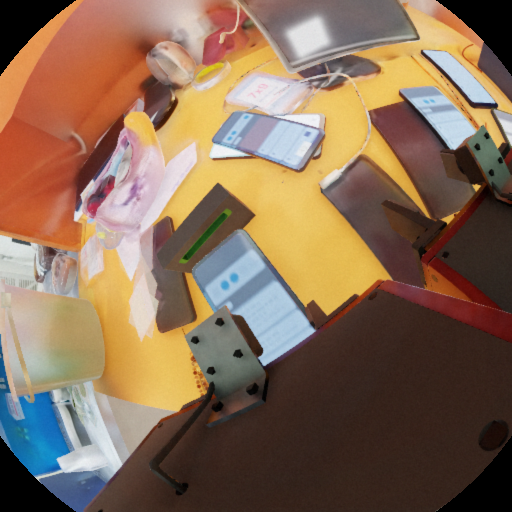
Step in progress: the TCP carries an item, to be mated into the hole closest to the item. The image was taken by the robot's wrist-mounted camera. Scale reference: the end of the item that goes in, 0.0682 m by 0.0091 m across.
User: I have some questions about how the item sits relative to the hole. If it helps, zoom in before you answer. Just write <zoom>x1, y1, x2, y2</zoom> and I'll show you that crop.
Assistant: <zoom>110, 150, 400, 440</zoom>
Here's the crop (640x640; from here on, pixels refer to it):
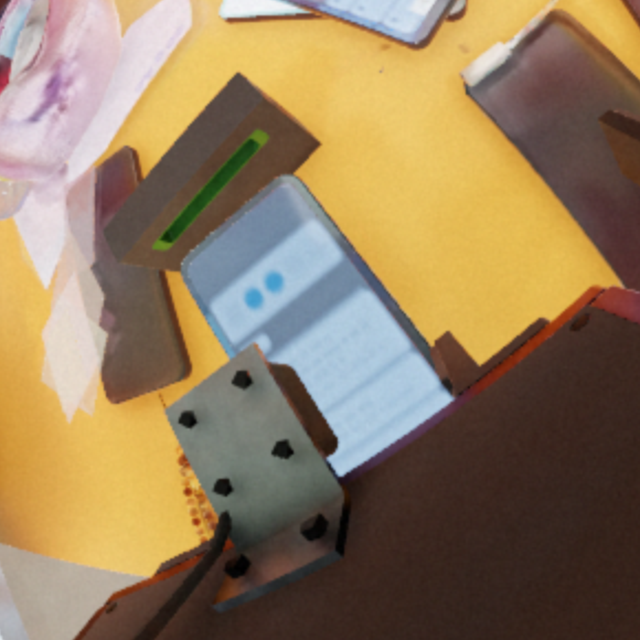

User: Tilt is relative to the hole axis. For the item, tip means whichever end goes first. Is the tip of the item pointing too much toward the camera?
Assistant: Yes

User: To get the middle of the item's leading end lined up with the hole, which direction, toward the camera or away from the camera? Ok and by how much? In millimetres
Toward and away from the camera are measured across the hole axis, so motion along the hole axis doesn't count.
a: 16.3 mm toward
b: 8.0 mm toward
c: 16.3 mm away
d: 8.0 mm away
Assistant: c

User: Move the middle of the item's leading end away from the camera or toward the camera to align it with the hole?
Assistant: Away

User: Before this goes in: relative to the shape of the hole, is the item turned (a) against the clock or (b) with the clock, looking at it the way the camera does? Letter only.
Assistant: b

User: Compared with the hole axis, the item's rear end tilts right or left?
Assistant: Left

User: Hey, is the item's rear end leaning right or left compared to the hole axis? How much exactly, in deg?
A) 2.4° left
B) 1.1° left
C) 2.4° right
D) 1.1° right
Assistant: A

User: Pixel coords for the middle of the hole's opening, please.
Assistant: (208, 193)

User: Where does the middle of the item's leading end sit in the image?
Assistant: (233, 218)

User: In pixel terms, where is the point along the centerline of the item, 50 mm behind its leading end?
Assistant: (296, 311)

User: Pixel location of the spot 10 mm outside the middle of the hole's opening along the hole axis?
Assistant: (217, 207)

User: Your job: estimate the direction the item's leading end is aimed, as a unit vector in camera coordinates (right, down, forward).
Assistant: [-0.56, -0.75, 0.35]

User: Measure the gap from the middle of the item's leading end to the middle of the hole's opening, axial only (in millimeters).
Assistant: 30.3 mm

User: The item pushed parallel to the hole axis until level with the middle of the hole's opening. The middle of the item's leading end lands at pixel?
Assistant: (200, 173)
